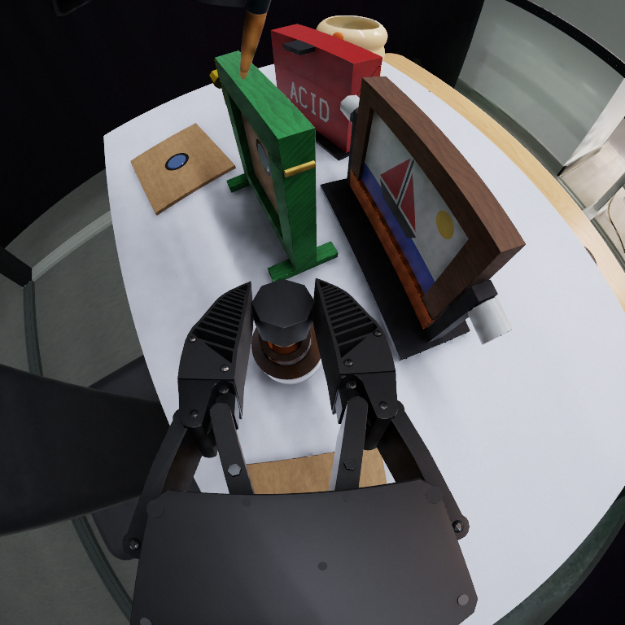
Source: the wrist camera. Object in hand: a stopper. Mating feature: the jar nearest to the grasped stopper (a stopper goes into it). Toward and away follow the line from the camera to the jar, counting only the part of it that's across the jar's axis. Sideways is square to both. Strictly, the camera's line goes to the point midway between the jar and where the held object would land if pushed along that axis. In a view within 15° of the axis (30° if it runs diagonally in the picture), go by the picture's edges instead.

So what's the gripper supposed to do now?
Swing the stopper's tail end 10.3 degrees to the left and 14.5 degrees toward the viewer, pivoting on its bottom. Shift the stopper 0.5 mm to the left and 4.3 mm away from the viewer. Then guide it straight in.
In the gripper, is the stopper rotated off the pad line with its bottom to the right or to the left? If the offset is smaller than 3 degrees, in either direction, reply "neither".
neither
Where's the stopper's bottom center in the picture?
(284, 333)
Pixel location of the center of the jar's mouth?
(284, 335)
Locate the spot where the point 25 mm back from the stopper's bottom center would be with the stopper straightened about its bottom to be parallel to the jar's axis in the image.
(278, 319)
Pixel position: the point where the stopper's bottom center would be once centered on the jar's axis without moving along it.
(280, 326)
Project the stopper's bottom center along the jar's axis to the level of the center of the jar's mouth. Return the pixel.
(287, 341)
